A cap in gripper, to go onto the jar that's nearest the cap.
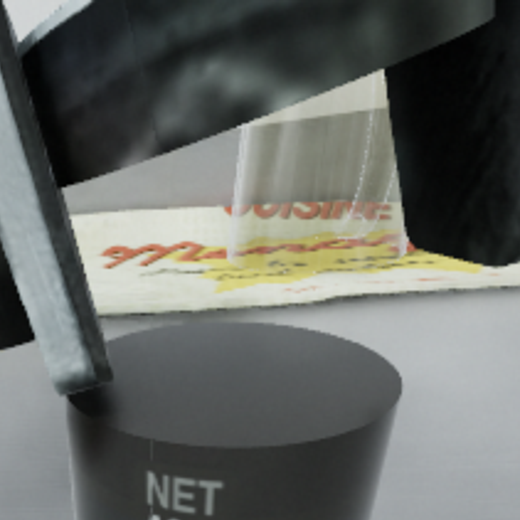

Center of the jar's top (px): (216, 369)
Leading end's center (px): (235, 114)
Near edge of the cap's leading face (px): (238, 126)
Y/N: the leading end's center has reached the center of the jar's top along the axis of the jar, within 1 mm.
No
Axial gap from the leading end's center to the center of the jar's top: 29 mm
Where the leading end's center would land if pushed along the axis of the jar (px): (220, 371)
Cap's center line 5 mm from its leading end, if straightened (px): (239, 56)
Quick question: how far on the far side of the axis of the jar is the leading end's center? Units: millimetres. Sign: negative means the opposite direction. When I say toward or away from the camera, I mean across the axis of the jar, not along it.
0
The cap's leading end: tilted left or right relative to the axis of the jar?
Right
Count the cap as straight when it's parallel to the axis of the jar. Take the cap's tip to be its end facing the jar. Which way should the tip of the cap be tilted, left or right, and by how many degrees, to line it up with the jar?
Left, 14 degrees
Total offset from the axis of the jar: 1 mm
